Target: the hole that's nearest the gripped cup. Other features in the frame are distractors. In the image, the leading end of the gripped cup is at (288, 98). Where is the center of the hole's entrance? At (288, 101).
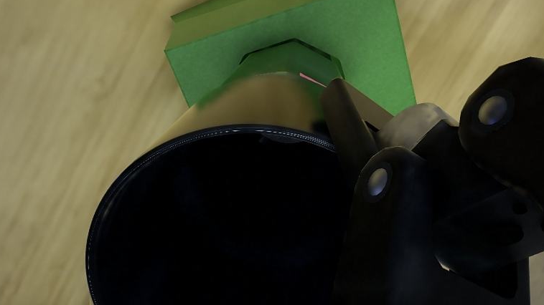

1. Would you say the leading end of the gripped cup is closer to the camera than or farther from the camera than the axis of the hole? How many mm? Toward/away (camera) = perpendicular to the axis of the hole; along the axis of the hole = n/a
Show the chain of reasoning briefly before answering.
Leading end at (288, 98), hole at (288, 101)
Gap along the axis ≈ 5.2 mm
Pushed straight in, it lands at (287, 94)
Its miss has a component of 6.6 px closer to the camera
Scale that way ≈ 1.88 px/mm
Offset = 6.6 / 1.88 = 3.5 mm
Answer: 3.5 mm closer

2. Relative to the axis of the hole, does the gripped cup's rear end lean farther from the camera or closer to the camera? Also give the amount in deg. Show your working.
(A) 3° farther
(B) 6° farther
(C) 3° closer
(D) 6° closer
Leading end at (288, 98)
50 mm back along its center line: (281, 141)
If it were straight, that would be at (304, 149)
The difference has a component of 12.8 px closer to the camera
At about 2.32 px/mm, that's 12.8 / 2.32 = 5.5 mm
Its rear end leans asin(5.5 / 50) = 6° that way, so its leading end points farther from the camera
Answer: D

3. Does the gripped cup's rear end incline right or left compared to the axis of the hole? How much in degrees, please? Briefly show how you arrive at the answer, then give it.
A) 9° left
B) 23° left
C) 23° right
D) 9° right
Leading end at (288, 98)
50 mm back along its center line: (281, 141)
If it were straight, that would be at (304, 149)
The difference has a component of 19.5 px left
At about 2.65 px/mm, that's 19.5 / 2.65 = 7.4 mm
Its rear end leans asin(7.4 / 50) = 9° that way, so its leading end points right
Answer: A
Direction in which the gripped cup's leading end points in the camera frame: [0.05, -0.32, 0.94]
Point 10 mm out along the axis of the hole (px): (290, 109)
